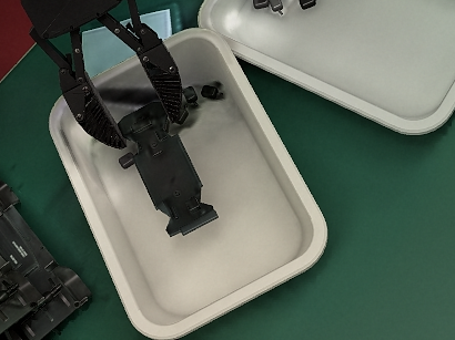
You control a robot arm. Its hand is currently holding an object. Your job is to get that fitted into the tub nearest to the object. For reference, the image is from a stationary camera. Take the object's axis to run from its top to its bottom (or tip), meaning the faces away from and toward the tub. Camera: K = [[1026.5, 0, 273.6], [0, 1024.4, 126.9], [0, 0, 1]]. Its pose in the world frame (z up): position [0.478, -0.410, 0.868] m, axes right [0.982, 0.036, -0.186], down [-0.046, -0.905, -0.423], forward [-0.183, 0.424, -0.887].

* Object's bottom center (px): x=166, y=168
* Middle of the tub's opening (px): x=179, y=171
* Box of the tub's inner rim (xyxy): [50, 26, 325, 337]
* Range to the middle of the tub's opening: 91.8 cm
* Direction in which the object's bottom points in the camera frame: [0.19, 0.43, 0.88]
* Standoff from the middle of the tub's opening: 9 mm
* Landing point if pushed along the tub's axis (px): x=168, y=172
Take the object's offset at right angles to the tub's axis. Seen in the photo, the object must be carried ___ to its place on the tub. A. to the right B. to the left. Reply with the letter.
A
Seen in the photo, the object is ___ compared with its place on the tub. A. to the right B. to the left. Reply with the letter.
B
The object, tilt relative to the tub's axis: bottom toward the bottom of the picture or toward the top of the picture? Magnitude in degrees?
0°
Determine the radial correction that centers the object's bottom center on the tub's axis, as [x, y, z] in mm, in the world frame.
[10.1, 0.4, 0.0]
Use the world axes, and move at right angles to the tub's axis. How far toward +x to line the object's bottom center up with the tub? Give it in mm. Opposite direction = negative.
10
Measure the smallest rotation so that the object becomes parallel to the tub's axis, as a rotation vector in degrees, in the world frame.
[0, 0, 0]
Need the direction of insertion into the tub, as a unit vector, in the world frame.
[0.00, 0.00, -1.00]
